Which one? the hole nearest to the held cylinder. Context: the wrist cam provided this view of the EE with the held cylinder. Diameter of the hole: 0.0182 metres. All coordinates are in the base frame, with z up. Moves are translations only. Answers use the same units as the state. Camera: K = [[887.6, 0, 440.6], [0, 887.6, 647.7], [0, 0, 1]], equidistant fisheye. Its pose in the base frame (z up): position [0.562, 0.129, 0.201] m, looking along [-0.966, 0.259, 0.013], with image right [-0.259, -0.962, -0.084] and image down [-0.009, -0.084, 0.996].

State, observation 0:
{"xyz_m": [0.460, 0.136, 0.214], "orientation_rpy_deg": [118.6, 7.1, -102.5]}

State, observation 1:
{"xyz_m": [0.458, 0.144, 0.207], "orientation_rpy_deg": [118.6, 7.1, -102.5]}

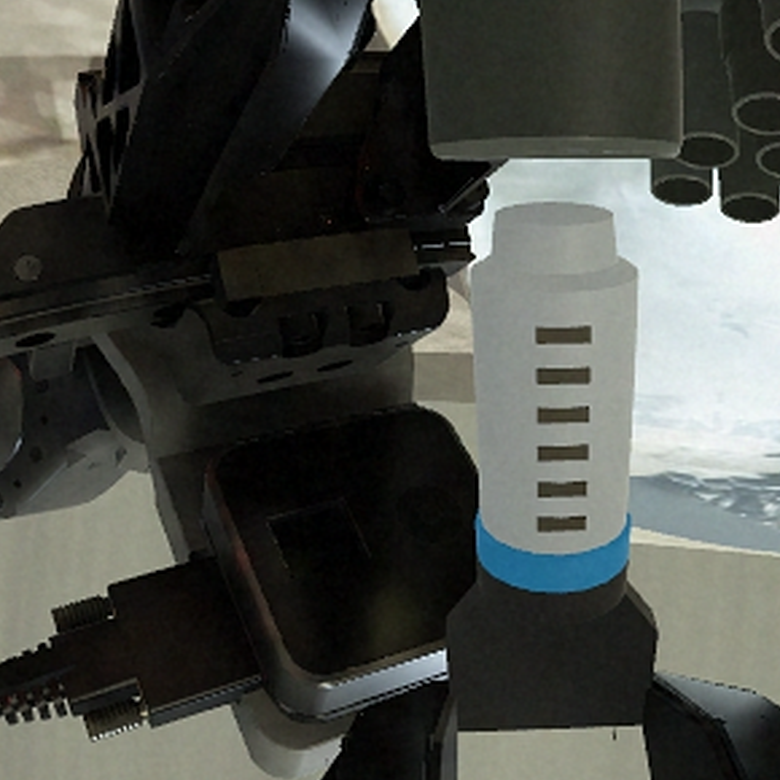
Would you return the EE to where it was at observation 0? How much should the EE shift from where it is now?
[0.002, -0.008, 0.007]
